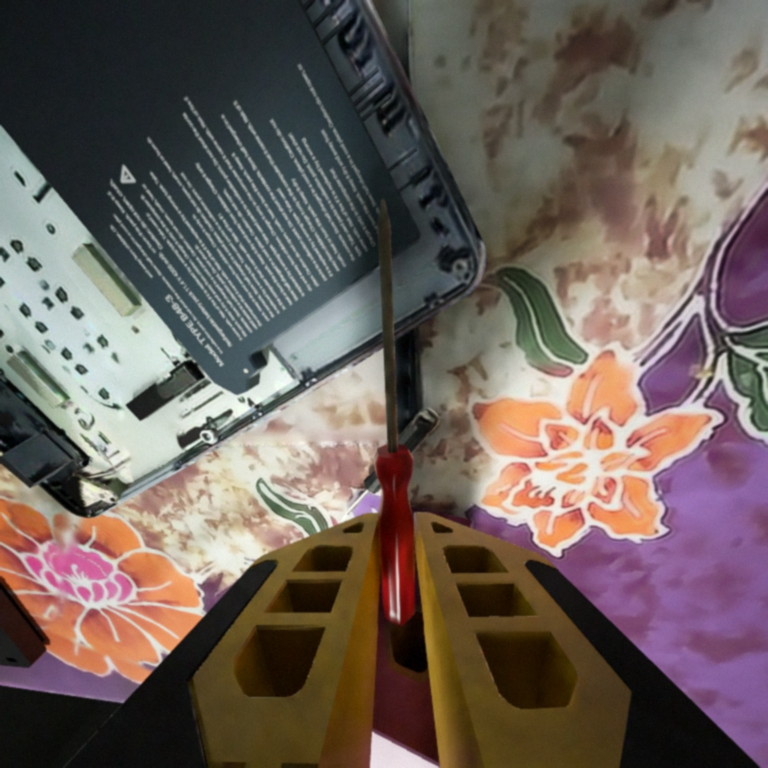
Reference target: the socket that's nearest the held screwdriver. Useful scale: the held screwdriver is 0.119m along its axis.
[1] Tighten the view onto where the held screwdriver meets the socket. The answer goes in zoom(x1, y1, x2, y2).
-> zoom(330, 490, 550, 710)
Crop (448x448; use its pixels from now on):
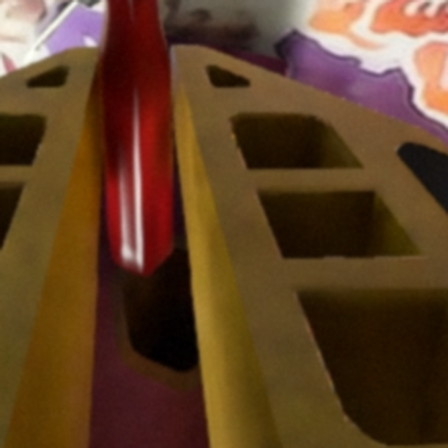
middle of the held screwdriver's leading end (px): [141, 251]
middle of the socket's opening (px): [172, 302]
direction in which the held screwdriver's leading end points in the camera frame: [0.04, 0.97, 0.24]
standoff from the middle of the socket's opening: 7 mm
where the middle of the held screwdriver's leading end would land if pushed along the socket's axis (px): [143, 280]
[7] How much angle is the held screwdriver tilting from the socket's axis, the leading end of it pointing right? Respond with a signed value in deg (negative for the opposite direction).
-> -1
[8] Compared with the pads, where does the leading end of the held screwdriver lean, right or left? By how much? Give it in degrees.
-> 0°
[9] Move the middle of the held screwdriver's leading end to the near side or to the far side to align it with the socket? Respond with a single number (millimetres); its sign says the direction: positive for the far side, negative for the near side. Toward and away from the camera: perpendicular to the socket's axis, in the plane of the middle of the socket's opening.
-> -3
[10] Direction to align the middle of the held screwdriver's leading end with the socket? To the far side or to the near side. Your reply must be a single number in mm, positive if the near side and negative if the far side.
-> 3
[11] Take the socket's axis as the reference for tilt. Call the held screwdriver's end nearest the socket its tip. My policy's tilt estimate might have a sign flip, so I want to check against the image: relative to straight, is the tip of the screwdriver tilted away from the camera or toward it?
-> The tip is tilted toward the camera.
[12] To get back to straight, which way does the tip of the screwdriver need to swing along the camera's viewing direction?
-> Away from the camera
